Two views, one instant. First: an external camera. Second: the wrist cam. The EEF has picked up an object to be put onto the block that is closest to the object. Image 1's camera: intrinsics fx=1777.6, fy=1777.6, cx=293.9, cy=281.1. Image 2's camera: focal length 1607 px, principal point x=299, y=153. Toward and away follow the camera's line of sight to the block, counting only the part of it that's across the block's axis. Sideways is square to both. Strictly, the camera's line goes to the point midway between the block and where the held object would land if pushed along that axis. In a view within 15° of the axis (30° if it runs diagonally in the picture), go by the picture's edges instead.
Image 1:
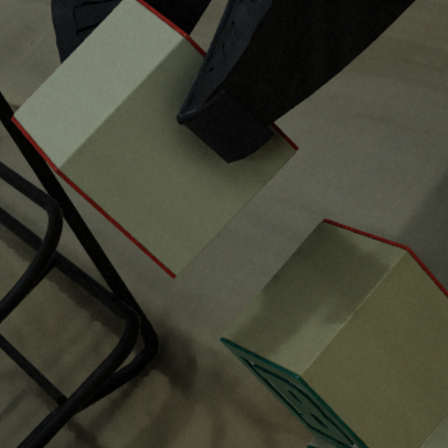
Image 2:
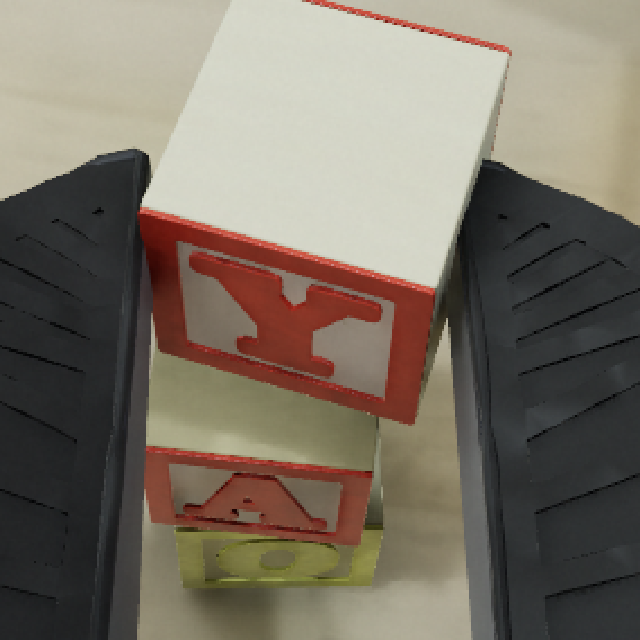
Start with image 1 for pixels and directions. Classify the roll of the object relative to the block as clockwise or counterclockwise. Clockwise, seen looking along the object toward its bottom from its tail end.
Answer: clockwise
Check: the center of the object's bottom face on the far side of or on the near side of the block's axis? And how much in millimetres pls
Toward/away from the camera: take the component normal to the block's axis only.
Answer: far side, 6.2 mm
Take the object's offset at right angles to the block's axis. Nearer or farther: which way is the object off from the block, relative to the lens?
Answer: Farther
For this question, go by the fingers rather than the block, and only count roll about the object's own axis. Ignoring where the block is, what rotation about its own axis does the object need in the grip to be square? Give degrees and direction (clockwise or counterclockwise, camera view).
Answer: 18° counterclockwise
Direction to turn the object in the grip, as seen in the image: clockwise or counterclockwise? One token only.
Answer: counterclockwise
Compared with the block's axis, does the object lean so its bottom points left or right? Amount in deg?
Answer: right, 3°
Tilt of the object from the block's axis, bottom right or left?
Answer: right
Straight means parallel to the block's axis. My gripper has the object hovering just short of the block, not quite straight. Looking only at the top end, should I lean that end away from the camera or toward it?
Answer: Away from the camera.
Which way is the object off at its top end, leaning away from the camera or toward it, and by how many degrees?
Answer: Toward the camera, 2°
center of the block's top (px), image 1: x=310, y=294
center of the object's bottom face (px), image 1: x=208, y=186
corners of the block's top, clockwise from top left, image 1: x=323, y=216, x=410, y=245, x=296, y=379, x=217, y=339
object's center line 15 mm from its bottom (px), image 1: x=150, y=131
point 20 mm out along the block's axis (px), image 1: x=242, y=219
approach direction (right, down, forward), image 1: [0.59, 0.64, 0.50]
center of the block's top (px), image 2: x=269, y=351
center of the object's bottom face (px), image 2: x=325, y=273
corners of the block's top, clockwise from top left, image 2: x=173, y=233, x=394, y=258, x=374, y=479, x=135, y=451
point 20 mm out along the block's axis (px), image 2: x=271, y=282
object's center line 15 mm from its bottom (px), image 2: x=328, y=202
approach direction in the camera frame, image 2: [-0.03, 0.51, 0.86]
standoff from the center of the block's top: 26.0 mm
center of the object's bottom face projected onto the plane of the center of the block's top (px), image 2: x=317, y=364
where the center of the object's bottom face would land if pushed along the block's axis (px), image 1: x=297, y=282
